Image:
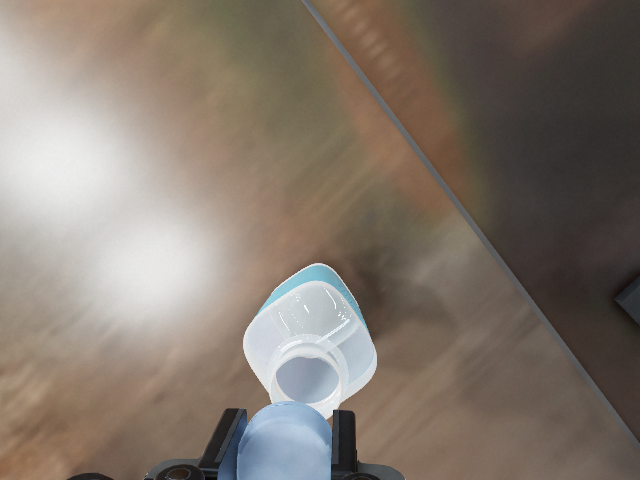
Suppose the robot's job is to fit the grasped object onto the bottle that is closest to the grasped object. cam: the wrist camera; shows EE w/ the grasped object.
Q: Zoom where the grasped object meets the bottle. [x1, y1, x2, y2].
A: [160, 290, 350, 480]
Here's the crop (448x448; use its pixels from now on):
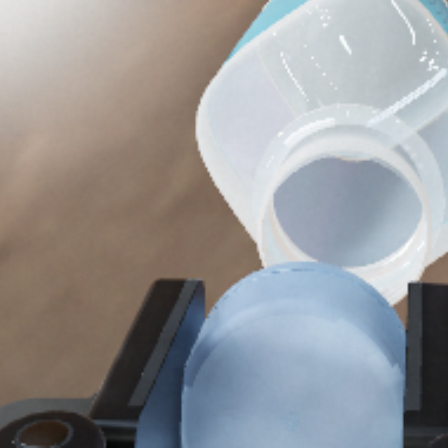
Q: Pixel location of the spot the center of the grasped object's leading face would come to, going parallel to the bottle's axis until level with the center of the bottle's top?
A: [311, 324]
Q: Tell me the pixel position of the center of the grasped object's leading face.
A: [303, 370]
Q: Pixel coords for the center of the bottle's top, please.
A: [344, 235]
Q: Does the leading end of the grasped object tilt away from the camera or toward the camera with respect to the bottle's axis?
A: away
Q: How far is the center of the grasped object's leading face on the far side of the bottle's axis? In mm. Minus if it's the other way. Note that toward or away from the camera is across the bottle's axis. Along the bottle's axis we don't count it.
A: 14.4
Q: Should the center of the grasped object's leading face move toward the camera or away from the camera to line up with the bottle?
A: toward
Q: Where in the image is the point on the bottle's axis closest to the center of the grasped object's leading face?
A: [340, 273]
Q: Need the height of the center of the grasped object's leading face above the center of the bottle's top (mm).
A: 14.7 mm
